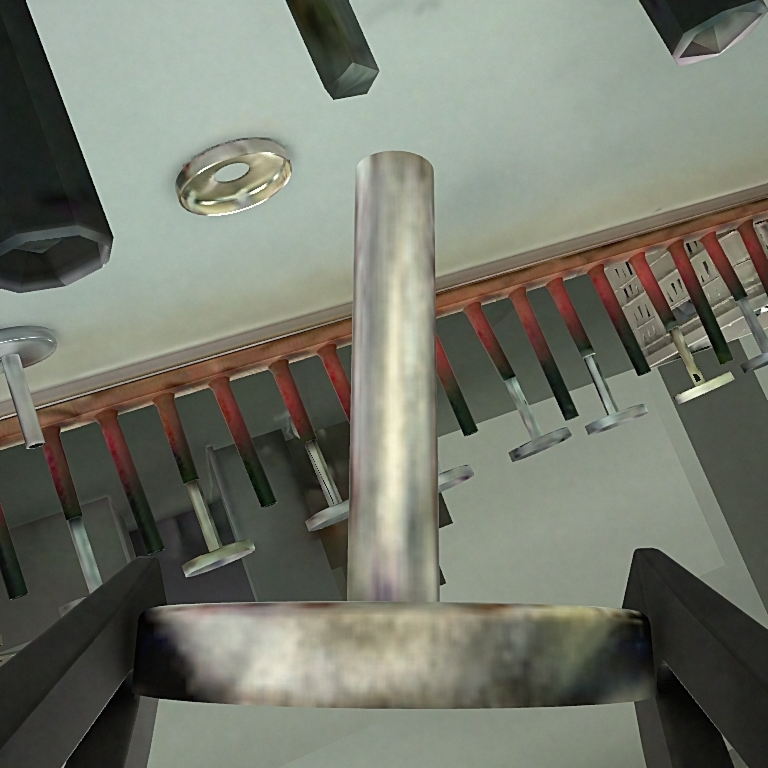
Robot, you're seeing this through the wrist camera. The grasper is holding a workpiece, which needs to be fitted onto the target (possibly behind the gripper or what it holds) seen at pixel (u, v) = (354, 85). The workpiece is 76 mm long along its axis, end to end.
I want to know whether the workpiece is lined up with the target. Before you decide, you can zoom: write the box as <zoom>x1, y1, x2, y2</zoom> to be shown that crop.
<zoom>270, 20, 660, 410</zoom>
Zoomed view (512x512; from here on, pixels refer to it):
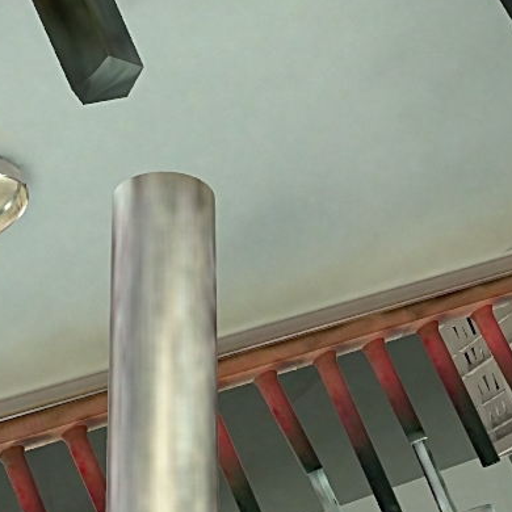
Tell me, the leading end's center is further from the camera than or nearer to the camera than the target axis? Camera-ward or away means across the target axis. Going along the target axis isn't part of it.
Further
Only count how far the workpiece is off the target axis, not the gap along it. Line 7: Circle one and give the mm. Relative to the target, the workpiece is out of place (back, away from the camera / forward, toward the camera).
Back, away from the camera, 6.6 mm
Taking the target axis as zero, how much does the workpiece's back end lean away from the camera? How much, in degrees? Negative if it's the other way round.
-10.7
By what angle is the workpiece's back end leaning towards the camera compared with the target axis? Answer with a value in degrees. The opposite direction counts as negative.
10.7
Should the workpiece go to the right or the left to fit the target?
It should go to the left.
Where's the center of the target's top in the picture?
[110, 85]
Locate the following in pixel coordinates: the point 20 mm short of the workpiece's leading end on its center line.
[163, 354]
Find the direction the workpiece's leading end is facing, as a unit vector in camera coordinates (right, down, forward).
[0.01, -0.95, 0.30]
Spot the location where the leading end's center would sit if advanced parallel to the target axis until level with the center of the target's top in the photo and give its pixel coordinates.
[126, 109]
